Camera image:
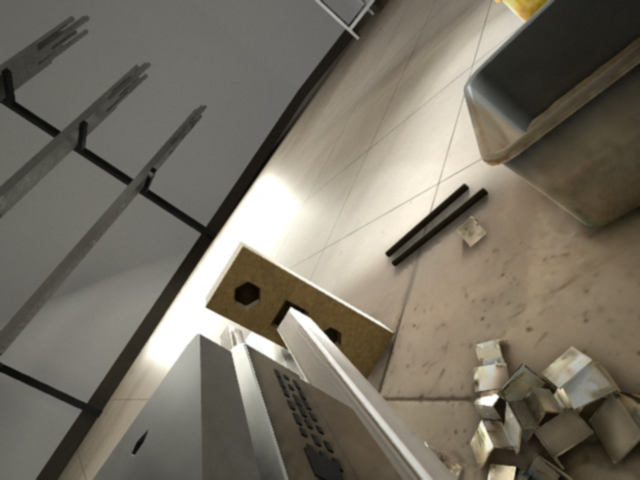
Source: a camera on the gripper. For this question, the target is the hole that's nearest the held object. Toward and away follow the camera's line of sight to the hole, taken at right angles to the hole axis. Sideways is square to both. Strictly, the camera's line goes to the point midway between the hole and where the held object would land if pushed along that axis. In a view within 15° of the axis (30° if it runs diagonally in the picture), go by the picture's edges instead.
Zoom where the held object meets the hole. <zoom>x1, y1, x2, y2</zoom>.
<zoom>240, 270, 340, 370</zoom>
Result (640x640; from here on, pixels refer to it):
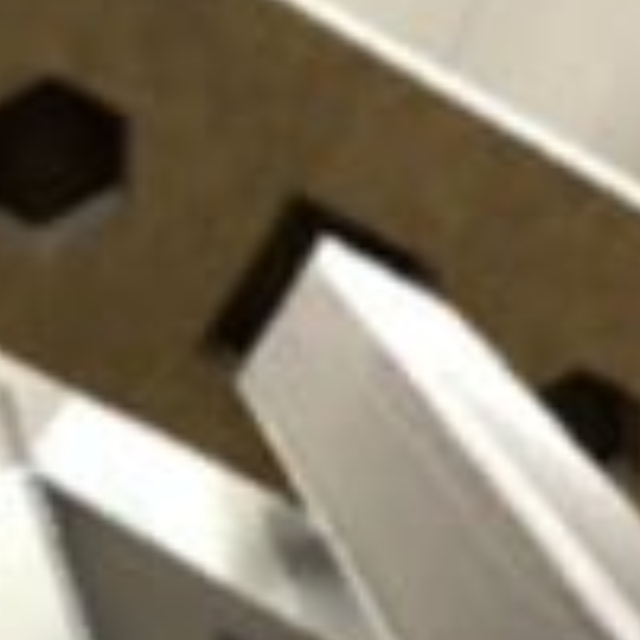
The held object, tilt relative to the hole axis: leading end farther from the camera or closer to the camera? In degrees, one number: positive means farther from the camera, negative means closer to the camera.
1.1
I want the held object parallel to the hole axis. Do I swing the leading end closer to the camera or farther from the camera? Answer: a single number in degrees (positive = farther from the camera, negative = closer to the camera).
-1.1
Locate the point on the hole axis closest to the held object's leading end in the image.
(363, 382)
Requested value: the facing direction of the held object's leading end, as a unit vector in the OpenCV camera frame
[-0.27, -0.09, 0.96]
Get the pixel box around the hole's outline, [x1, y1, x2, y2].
[193, 188, 445, 434]
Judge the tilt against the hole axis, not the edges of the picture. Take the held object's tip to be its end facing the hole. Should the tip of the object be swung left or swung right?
It should be swung right.
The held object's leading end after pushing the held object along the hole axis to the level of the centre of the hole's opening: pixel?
(305, 279)
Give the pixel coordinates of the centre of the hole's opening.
(321, 312)
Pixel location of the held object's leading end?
(346, 346)
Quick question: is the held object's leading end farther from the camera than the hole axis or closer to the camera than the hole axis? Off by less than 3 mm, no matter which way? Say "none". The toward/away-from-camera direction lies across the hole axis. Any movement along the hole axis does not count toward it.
Closer
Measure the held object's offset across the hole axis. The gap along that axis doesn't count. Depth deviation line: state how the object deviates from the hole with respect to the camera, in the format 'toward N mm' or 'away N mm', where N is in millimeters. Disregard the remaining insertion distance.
toward 6 mm
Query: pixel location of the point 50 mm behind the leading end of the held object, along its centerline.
(434, 465)
